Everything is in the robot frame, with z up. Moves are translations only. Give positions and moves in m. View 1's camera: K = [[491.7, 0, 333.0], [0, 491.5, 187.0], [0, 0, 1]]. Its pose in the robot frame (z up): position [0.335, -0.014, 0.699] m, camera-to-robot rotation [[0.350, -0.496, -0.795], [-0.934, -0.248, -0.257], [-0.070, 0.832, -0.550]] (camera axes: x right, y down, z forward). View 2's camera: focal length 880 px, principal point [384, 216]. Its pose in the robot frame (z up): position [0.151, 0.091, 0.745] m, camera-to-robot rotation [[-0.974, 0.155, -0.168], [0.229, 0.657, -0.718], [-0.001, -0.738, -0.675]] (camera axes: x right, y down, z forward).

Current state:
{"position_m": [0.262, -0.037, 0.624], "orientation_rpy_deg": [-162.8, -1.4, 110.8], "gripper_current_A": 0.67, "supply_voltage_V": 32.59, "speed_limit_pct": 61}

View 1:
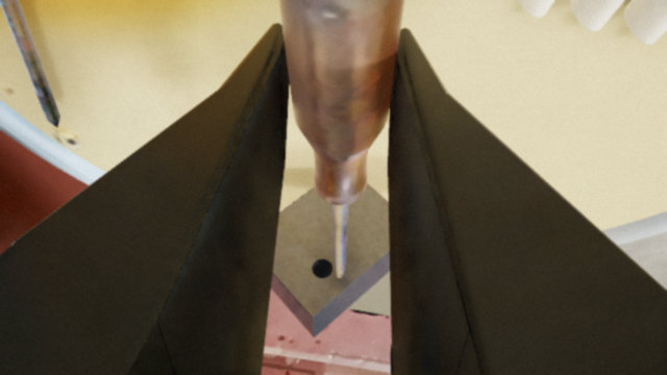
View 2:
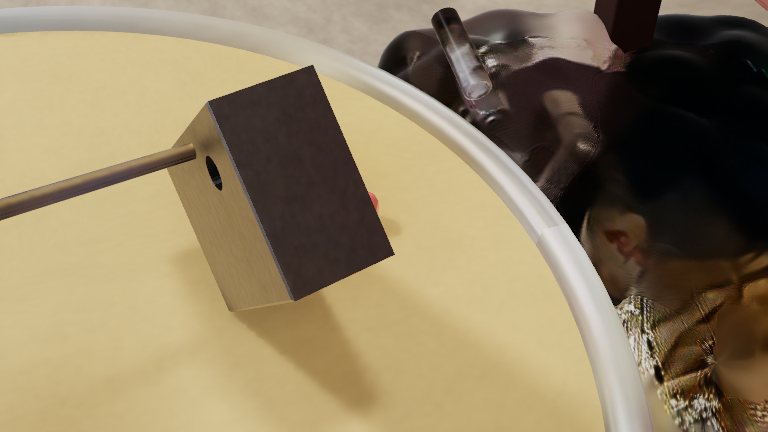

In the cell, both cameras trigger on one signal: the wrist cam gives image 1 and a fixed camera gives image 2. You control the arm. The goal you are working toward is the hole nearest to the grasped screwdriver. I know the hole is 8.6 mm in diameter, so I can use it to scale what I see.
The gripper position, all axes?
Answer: [0.262, -0.037, 0.624]

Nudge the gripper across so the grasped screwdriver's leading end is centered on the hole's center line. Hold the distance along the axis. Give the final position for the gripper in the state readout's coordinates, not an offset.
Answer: [0.259, -0.030, 0.622]

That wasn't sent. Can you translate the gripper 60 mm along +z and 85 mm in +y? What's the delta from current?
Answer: [0.000, 0.085, 0.060]
